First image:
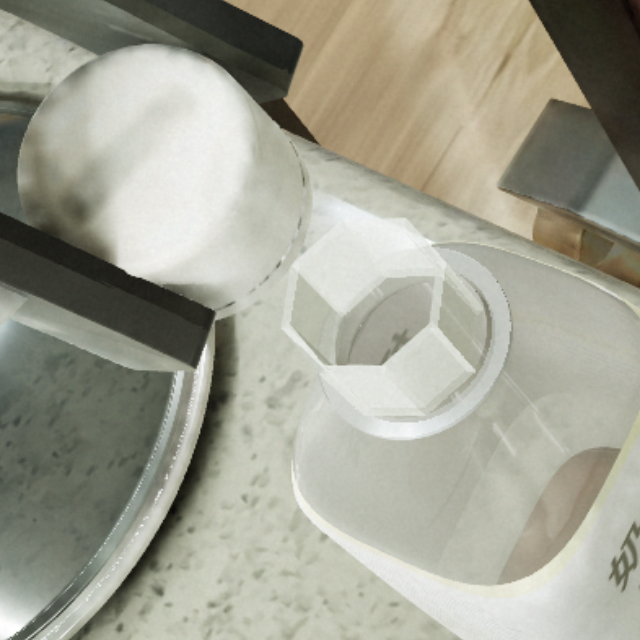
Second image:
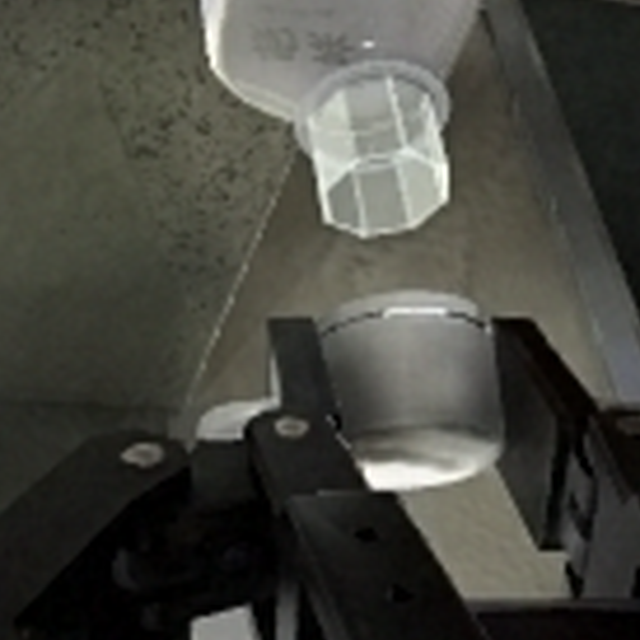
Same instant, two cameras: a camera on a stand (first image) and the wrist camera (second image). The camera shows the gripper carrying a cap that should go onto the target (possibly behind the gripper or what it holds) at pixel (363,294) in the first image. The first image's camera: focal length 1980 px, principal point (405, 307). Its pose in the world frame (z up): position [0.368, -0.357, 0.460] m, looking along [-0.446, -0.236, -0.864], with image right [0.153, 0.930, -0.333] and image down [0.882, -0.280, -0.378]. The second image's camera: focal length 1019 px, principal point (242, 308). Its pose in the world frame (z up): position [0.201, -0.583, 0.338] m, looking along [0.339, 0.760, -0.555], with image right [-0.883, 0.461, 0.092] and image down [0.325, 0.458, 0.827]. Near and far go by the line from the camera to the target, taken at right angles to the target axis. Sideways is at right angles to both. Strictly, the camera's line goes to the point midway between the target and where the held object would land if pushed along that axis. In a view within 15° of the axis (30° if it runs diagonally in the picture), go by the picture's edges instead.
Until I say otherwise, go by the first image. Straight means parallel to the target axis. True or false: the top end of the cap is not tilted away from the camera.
True
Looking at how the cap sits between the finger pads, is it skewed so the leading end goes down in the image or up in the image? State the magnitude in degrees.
Up, 0.7°
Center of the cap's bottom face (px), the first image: (198, 214)
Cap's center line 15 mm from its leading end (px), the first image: (158, 175)
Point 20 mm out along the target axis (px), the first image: (311, 238)
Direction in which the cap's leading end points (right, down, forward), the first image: [0.23, 0.28, 0.93]
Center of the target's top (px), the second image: (385, 195)
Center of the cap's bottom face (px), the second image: (397, 332)
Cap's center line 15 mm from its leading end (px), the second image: (404, 417)
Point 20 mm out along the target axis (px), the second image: (404, 279)
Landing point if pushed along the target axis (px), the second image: (363, 169)
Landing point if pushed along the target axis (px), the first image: (303, 317)
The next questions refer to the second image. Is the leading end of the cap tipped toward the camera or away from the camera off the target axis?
Toward
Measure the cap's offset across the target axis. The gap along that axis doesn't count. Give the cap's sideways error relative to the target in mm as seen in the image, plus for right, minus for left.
-3 mm
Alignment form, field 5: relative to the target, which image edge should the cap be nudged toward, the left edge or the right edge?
Right edge
